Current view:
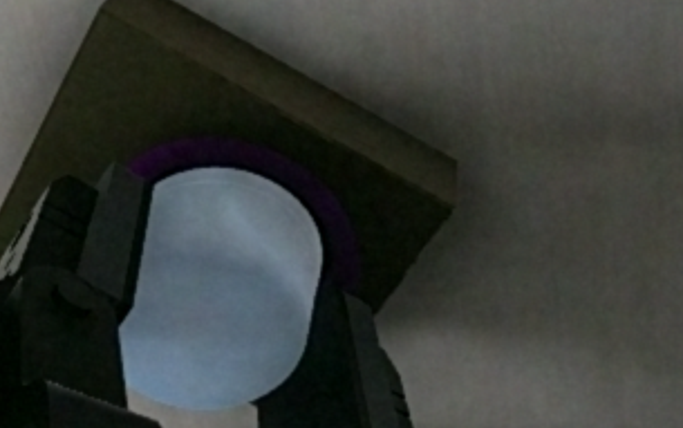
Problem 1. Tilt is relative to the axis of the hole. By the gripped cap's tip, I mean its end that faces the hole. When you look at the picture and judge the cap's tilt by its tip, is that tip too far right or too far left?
The tip is too far left.

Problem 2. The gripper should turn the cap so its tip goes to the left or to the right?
So the tip goes to the right.

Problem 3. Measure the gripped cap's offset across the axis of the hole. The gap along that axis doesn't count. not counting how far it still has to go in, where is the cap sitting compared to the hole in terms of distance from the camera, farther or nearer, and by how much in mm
nearer, 4.0 mm

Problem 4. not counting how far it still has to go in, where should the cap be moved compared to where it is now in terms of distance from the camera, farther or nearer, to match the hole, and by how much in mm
farther, 4.0 mm

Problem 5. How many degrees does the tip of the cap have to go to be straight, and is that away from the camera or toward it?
2°, away from the camera

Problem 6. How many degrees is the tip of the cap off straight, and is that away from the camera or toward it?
2°, toward the camera
